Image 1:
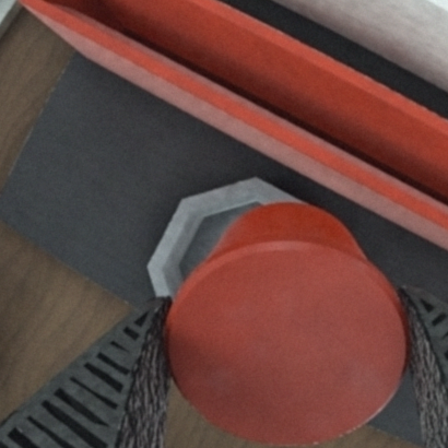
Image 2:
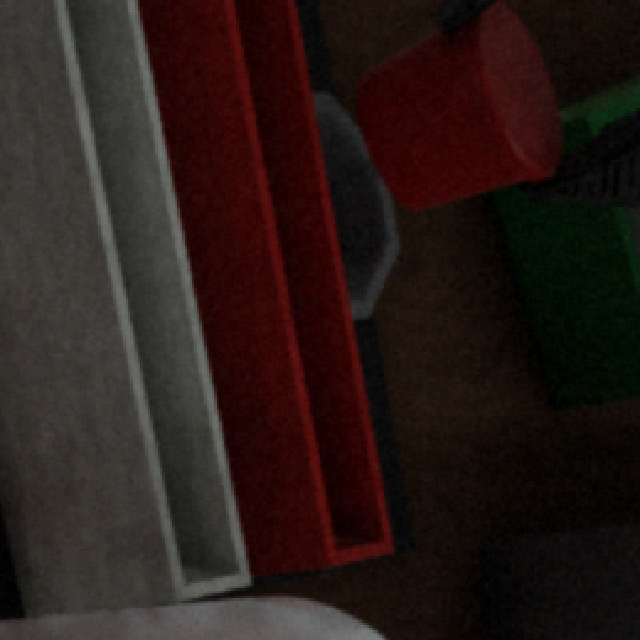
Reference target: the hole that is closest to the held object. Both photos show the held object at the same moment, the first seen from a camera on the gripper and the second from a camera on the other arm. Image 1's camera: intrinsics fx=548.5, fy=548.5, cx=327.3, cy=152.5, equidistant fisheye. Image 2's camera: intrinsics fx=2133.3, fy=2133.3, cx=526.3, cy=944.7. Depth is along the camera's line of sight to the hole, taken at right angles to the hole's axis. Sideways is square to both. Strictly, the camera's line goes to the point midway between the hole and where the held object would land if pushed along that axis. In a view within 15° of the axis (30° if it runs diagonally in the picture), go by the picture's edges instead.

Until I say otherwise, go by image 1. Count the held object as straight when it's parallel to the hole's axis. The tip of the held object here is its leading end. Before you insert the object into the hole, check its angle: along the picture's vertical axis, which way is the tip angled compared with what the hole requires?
Up
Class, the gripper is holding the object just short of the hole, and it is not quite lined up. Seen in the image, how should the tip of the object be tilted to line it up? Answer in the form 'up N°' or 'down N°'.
down 18°
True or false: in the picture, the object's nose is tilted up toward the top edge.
True
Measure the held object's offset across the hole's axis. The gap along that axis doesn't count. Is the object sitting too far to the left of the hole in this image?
No
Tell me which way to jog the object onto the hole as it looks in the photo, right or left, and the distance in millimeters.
Left, 12 millimeters
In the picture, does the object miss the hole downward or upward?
It misses upward in the picture.
